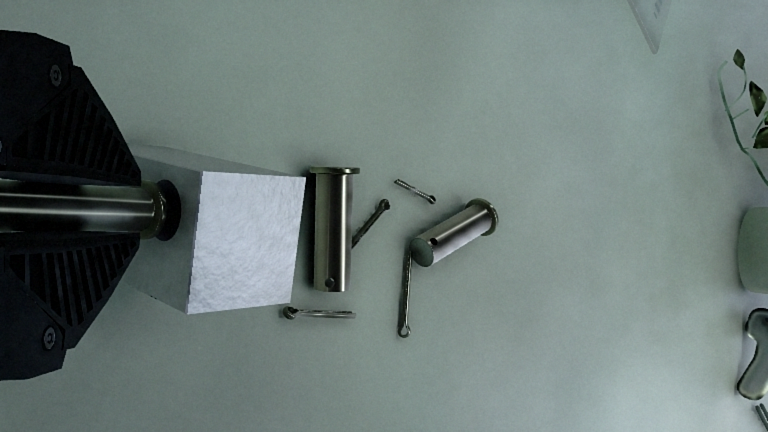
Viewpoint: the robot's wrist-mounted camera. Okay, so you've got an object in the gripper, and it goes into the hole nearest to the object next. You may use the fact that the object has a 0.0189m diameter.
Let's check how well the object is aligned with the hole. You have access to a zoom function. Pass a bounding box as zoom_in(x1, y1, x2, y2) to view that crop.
zoom_in(0, 50, 290, 340)
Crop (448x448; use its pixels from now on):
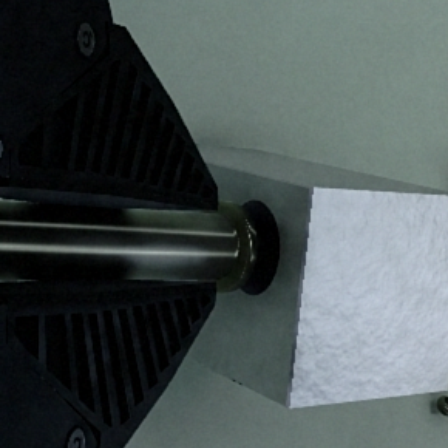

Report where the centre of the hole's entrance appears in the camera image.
(253, 247)

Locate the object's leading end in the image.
(227, 247)

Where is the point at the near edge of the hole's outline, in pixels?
(279, 248)

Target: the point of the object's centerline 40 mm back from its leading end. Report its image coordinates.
(45, 241)

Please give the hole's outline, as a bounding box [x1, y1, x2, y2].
[228, 200, 279, 295]

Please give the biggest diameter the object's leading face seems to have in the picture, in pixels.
91 px

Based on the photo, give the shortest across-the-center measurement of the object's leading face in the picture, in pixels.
63 px

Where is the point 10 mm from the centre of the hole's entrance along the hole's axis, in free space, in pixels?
(208, 247)

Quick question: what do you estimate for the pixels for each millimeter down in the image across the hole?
4.8

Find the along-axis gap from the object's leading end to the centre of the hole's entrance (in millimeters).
4.8 mm

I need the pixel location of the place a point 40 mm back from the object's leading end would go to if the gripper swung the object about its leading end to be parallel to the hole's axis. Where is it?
(23, 244)

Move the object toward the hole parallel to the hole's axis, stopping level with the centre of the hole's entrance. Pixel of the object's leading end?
(248, 247)

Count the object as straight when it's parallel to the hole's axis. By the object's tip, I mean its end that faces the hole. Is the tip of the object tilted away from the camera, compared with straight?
Yes

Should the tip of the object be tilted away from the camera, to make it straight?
No

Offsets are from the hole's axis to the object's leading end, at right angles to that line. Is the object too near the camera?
No

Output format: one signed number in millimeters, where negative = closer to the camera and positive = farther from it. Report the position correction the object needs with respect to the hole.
-1.7

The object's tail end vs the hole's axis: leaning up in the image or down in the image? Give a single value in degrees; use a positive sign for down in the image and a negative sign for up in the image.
-0.7

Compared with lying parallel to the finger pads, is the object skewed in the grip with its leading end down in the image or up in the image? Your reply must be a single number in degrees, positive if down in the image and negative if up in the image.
0.1
